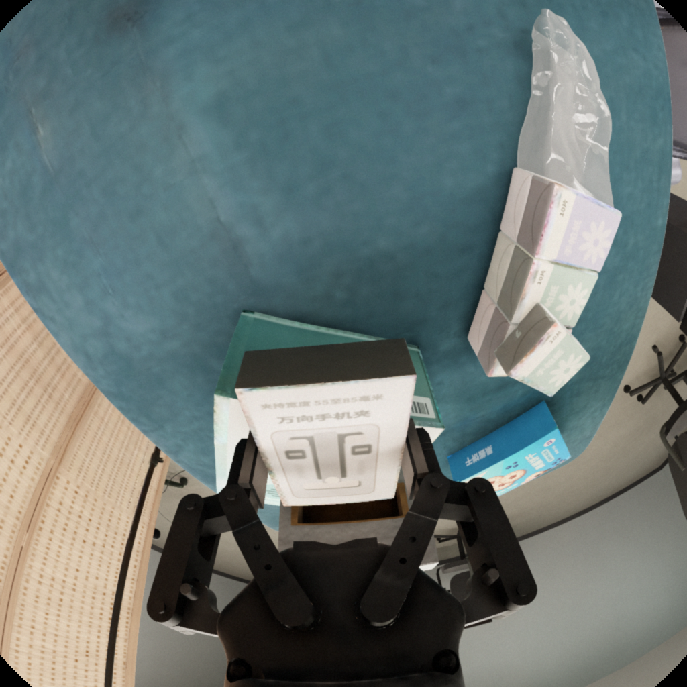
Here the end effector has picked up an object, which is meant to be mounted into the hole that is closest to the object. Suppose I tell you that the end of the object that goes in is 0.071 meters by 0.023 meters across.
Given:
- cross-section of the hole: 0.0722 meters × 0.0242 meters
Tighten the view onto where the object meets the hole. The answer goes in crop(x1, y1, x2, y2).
crop(180, 350, 430, 600)
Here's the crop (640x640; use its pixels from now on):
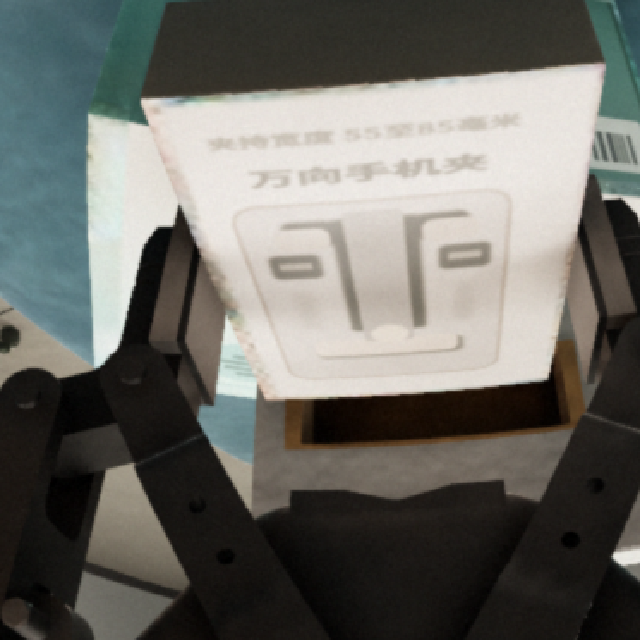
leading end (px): x=403, y=354
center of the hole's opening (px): x=432, y=397
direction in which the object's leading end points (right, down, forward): [0.06, 0.78, 0.62]
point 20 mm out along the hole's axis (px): x=428, y=369
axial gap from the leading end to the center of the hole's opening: 21.3 mm
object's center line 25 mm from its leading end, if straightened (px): x=395, y=309
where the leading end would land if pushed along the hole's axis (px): x=410, y=385
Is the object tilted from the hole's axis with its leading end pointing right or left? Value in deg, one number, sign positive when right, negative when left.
0
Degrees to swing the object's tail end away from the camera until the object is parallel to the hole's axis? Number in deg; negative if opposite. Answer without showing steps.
-1
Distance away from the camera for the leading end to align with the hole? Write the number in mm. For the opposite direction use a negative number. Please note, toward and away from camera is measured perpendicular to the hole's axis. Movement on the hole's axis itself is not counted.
-4.8
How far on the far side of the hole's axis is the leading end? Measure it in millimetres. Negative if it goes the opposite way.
4.8
